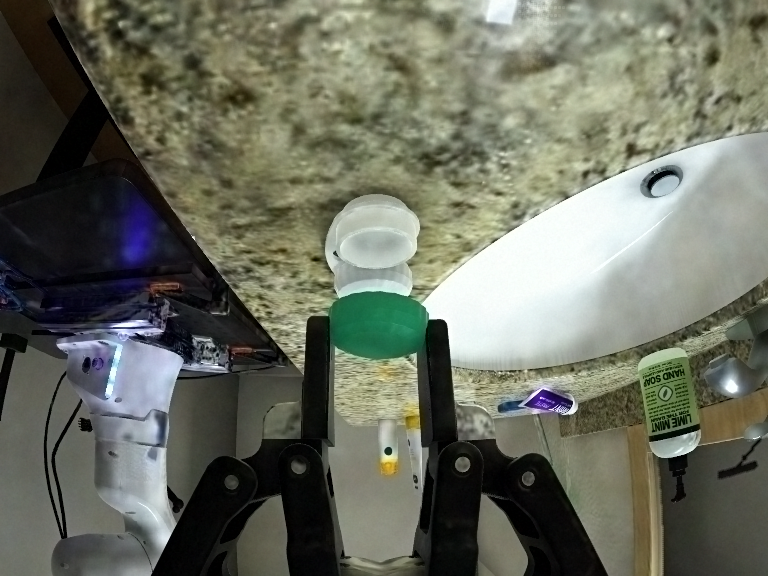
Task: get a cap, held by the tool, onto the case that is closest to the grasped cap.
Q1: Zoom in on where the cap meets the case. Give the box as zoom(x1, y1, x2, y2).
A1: zoom(280, 200, 470, 390)
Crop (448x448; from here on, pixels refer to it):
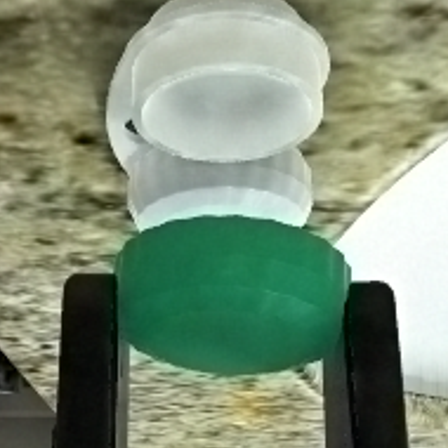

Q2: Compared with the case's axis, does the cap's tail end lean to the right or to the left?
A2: Left

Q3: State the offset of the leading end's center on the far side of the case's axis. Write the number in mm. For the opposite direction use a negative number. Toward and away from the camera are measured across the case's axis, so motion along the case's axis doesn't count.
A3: +4.1

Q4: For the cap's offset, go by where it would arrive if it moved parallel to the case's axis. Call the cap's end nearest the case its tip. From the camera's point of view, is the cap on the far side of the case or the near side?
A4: The far side

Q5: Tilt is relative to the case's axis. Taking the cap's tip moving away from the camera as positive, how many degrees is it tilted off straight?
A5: 6°

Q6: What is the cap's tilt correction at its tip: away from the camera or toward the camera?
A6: The tip needs 6° toward the camera.
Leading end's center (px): (232, 274)
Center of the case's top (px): (227, 117)
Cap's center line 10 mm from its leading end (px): (229, 343)
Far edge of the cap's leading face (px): (233, 323)
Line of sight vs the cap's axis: 63 deg
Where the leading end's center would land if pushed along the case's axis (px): (228, 132)
